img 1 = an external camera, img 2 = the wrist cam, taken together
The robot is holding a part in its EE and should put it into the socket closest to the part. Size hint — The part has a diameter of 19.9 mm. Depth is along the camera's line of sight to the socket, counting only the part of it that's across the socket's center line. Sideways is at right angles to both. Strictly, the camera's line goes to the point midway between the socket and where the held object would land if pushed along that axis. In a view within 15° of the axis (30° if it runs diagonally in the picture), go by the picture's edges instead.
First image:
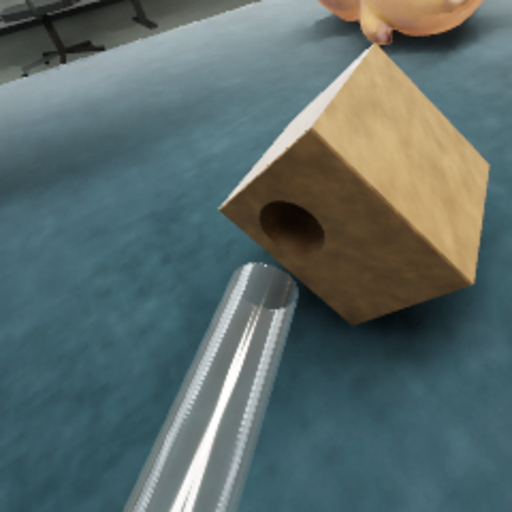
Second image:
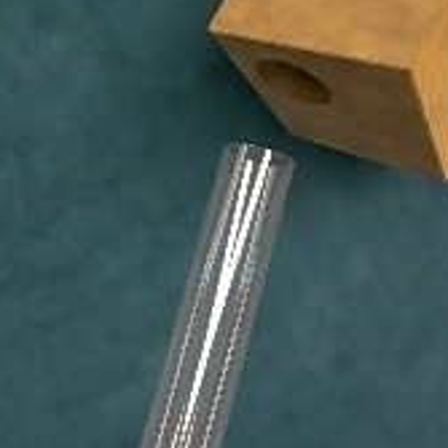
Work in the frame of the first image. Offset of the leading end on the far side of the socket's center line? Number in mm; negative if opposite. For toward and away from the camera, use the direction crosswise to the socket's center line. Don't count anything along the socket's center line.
1
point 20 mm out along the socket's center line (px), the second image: [260, 145]
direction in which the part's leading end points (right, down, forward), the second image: [0.28, -0.94, 0.18]
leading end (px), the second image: [259, 154]
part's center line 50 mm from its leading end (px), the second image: [209, 337]
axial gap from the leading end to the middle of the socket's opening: 22 mm
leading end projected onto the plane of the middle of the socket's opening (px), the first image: [296, 234]
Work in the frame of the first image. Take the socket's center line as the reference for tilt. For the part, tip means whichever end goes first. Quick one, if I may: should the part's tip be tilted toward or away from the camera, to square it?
Toward
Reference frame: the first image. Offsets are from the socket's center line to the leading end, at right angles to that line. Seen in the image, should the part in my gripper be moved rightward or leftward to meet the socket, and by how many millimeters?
Leftward, 2 mm
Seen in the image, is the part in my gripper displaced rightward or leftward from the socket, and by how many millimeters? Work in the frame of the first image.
Rightward, 2 mm
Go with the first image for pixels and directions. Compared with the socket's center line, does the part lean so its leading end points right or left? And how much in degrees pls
left, 8 degrees
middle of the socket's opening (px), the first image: [291, 229]
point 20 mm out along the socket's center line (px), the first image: [262, 276]
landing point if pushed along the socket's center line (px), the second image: [294, 87]
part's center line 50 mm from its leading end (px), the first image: [190, 487]
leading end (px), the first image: [265, 287]
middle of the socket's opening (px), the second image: [293, 83]
